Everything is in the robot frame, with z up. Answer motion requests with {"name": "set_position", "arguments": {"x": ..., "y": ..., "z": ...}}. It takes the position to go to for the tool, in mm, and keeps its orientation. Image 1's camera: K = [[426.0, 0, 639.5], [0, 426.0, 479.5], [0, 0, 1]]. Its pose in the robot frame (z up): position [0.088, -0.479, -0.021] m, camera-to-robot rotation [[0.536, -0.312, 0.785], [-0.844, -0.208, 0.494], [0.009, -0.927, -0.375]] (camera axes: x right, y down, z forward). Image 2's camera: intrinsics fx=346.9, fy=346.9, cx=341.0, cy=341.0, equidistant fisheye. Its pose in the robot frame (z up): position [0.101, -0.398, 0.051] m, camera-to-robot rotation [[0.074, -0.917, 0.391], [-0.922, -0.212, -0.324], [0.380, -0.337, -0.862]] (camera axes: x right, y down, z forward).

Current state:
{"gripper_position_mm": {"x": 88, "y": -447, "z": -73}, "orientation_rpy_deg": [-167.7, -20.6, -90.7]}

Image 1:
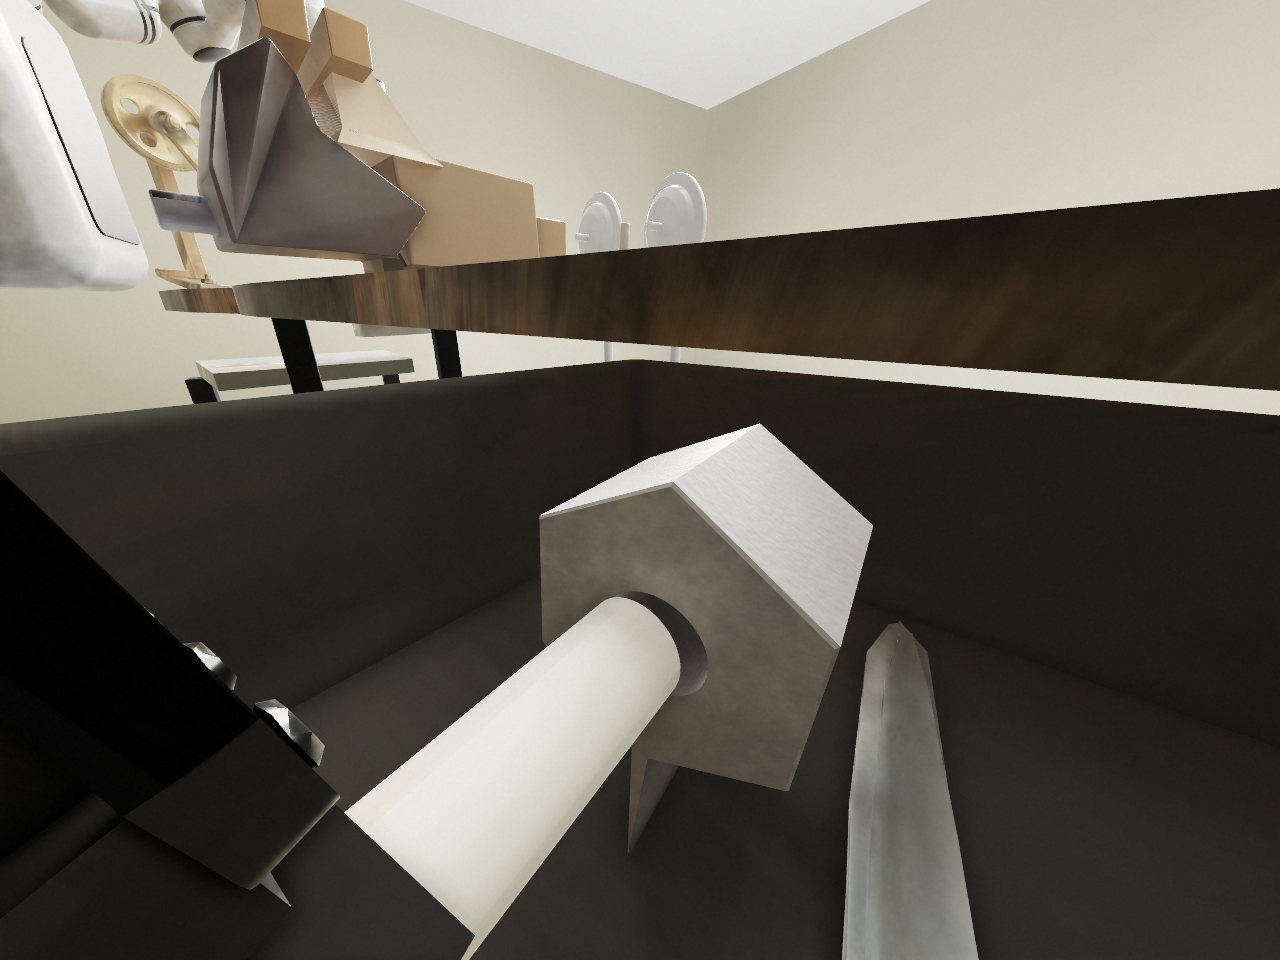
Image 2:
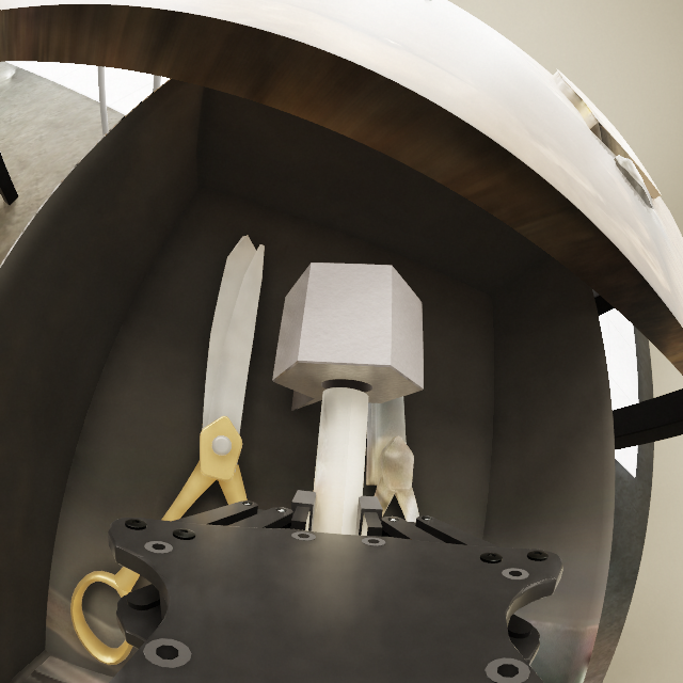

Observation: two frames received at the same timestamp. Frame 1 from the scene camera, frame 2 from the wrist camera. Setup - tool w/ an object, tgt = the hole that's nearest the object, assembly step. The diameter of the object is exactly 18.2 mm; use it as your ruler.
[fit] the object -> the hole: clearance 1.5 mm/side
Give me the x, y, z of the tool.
{"x": 88, "y": -447, "z": -73}
